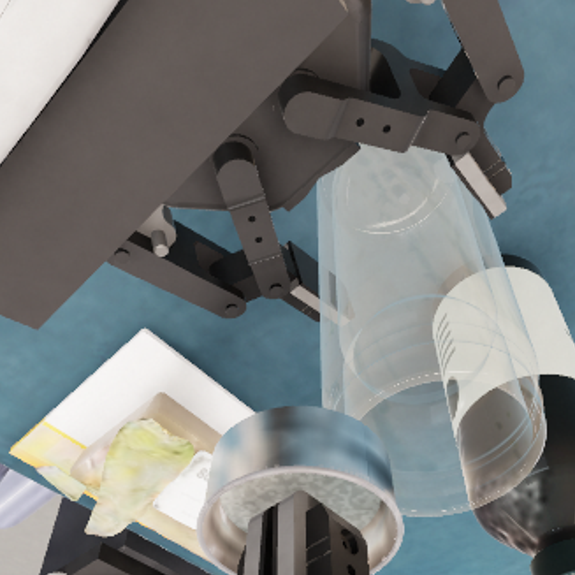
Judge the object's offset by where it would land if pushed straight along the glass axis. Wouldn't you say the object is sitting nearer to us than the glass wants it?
Yes
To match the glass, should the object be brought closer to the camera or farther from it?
Farther
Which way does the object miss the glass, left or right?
left
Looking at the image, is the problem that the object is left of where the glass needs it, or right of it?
It's left of it.
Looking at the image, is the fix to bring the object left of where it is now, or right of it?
The fix is to bring it right.
